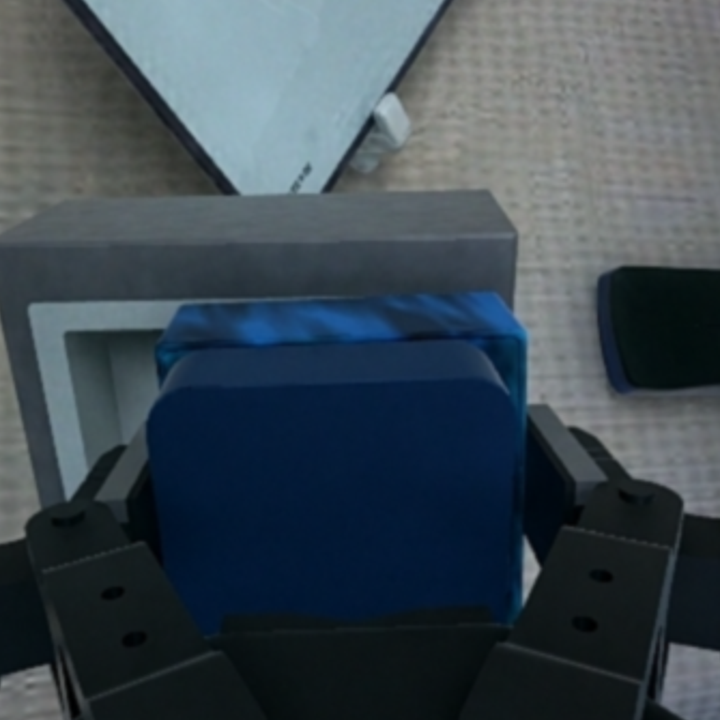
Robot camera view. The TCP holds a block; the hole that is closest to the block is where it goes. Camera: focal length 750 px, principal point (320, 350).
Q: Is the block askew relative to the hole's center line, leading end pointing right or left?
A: left
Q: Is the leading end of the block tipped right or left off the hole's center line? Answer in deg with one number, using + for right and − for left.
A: -4
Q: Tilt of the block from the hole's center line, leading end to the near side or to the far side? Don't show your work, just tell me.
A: far side
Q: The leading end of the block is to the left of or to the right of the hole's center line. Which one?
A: right
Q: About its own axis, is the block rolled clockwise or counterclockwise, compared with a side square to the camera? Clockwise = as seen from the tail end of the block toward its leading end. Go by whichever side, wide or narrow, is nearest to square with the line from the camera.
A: clockwise
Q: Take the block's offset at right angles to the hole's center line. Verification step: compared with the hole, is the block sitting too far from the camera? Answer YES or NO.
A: NO
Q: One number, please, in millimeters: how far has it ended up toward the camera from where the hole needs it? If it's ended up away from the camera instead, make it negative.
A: +15 mm
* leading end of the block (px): (347, 439)
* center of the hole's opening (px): (233, 463)
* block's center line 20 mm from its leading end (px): (350, 487)
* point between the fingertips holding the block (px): (346, 456)
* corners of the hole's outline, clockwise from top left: (61, 328), (381, 325), (383, 581), (107, 576)
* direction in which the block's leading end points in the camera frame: [0.00, -0.35, 0.94]
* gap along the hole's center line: 5 mm
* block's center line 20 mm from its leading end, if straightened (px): (343, 491)
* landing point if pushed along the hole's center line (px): (348, 428)
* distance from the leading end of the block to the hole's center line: 28 mm
